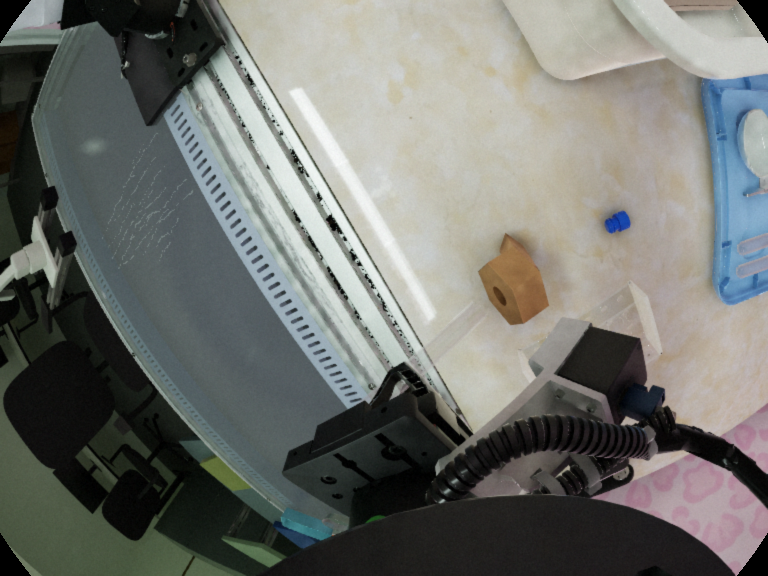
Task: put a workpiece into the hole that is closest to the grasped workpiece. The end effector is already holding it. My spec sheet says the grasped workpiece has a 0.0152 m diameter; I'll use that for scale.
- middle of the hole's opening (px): (499, 296)
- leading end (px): (479, 309)
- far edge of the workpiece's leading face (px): (477, 310)
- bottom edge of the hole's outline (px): (505, 305)
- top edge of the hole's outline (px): (493, 286)
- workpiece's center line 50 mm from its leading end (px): (426, 358)
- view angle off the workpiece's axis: 75°
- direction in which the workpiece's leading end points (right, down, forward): [0.75, -0.65, 0.08]
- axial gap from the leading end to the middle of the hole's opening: 19.1 mm
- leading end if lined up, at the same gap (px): (478, 309)
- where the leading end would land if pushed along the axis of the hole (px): (500, 295)
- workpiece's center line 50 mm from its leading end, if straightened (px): (418, 346)

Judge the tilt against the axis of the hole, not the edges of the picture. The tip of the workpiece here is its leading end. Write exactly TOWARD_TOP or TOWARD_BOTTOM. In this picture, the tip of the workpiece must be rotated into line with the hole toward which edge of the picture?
TOWARD_BOTTOM

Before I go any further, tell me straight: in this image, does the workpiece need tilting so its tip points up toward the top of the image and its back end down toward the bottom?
No

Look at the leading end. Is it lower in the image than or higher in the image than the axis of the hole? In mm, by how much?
higher, 0.1 mm

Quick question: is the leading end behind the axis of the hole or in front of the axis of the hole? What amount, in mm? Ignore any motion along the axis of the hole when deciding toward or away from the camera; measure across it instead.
Unclear from this view: probably between 5.0 mm in front and 5.0 mm behind. I'd look again from closer, or from another side.
